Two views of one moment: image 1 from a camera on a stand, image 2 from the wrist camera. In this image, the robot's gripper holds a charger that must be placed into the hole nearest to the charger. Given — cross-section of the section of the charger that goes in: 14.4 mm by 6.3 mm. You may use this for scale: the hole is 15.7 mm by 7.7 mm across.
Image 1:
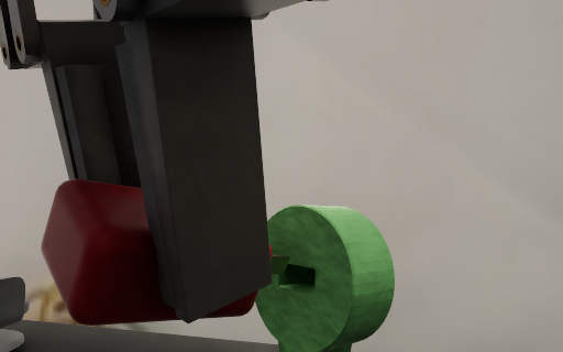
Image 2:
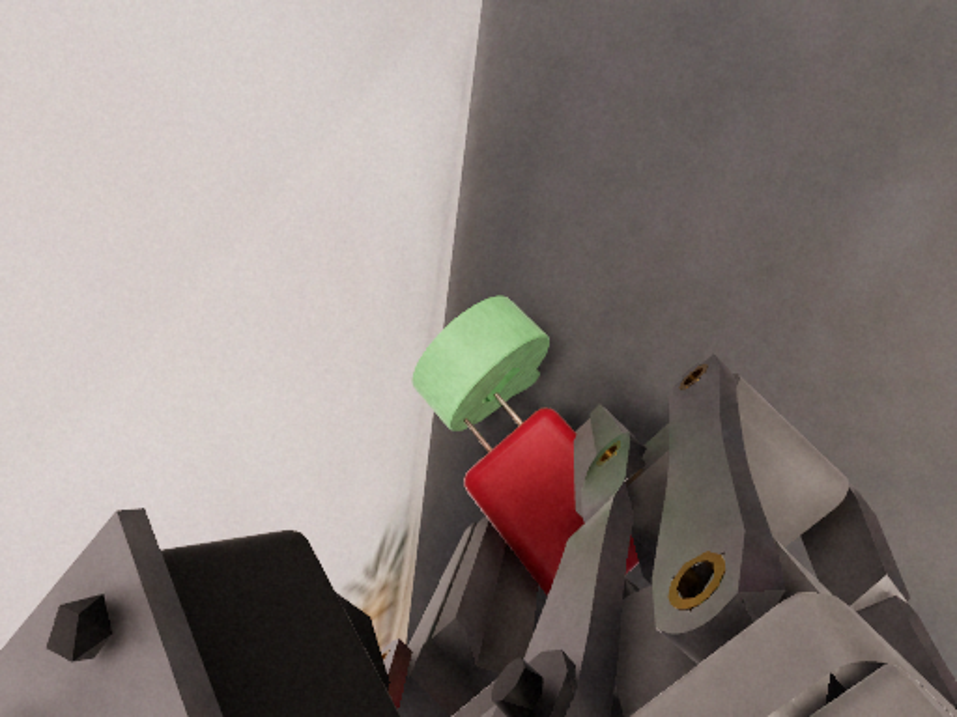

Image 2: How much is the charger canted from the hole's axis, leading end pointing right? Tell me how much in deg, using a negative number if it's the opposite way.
2
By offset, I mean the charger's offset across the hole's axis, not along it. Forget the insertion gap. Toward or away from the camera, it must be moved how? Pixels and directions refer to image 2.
Away from the camera
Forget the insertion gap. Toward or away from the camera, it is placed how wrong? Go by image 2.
Too much toward the camera
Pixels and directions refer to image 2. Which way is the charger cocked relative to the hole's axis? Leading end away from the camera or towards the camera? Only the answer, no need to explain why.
Away
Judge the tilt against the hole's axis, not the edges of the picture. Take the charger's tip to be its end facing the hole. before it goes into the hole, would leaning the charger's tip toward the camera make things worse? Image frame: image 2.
no
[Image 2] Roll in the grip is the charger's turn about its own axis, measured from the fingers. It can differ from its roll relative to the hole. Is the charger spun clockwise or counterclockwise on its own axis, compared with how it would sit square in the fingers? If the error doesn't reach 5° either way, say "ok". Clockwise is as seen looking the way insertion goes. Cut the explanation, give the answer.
Clockwise
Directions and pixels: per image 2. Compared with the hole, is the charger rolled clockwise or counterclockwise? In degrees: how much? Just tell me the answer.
Clockwise, 23°
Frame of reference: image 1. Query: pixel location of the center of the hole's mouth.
[296, 277]
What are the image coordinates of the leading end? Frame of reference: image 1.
[274, 254]
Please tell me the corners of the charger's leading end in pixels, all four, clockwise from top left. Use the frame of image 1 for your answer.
[265, 235], [291, 256], [284, 274], [258, 252]
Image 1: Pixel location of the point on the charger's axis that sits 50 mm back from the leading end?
[122, 249]
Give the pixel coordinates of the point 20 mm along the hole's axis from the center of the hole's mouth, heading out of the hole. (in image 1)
[244, 284]
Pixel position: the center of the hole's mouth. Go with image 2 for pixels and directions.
[501, 385]
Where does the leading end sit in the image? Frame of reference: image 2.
[481, 408]
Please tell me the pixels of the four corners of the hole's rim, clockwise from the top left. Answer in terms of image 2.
[512, 368], [520, 368], [491, 401], [481, 402]
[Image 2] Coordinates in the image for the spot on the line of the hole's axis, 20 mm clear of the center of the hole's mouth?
[543, 429]
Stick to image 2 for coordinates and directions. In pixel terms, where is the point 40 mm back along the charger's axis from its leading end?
[565, 506]
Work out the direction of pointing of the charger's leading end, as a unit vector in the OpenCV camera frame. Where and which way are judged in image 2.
[-0.62, -0.69, 0.38]
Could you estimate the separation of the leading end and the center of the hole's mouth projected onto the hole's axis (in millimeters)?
2 mm
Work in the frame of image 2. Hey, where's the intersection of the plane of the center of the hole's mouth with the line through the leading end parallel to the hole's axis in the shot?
[477, 404]
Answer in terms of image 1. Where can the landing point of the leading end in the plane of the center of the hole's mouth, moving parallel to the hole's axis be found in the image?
[278, 254]
